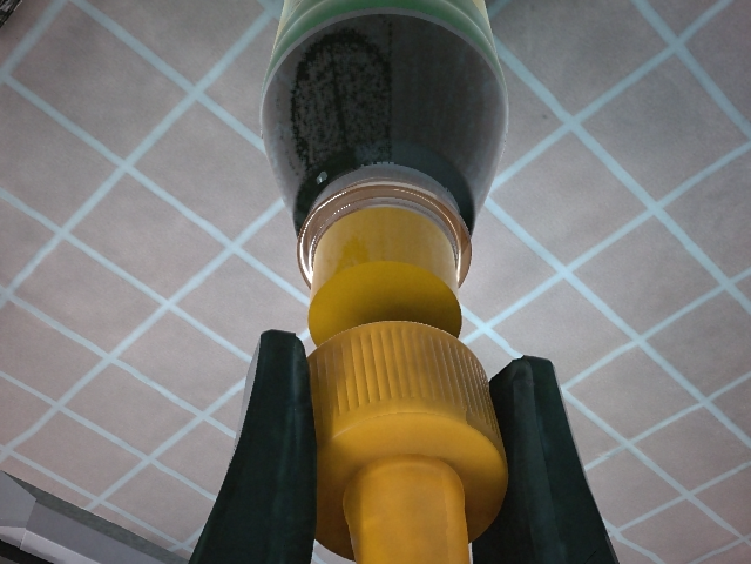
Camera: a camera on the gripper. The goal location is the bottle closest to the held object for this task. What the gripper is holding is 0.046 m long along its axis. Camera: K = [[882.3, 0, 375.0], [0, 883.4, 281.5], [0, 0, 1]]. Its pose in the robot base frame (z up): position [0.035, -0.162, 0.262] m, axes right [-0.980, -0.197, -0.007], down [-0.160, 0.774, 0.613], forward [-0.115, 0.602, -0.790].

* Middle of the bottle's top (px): (384, 323)
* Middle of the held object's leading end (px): (388, 403)
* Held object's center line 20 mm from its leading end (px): (402, 497)
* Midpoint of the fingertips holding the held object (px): (399, 368)
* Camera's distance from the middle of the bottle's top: 14.5 cm
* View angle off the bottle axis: 40°
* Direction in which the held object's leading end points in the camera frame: [-0.08, -0.52, 0.85]
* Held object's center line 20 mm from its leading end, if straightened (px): (388, 508)
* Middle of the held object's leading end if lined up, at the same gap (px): (384, 380)
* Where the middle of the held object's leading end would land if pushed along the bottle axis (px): (387, 345)
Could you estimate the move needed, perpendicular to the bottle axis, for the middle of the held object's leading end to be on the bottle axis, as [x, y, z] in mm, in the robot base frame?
[1.5, -4.7, 0.0]
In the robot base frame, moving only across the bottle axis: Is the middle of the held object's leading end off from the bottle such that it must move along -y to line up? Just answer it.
Yes
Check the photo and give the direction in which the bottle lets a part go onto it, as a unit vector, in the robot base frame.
[0.00, 0.00, -1.00]
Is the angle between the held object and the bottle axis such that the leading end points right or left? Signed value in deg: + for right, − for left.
-5
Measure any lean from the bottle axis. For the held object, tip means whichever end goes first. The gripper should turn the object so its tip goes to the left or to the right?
So the tip goes to the right.
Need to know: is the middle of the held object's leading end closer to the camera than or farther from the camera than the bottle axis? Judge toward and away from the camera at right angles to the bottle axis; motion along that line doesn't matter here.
Farther
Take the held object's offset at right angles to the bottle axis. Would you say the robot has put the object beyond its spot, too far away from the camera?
Yes
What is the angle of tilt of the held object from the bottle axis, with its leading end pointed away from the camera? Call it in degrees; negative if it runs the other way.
6
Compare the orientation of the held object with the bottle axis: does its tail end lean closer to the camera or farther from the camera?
Closer
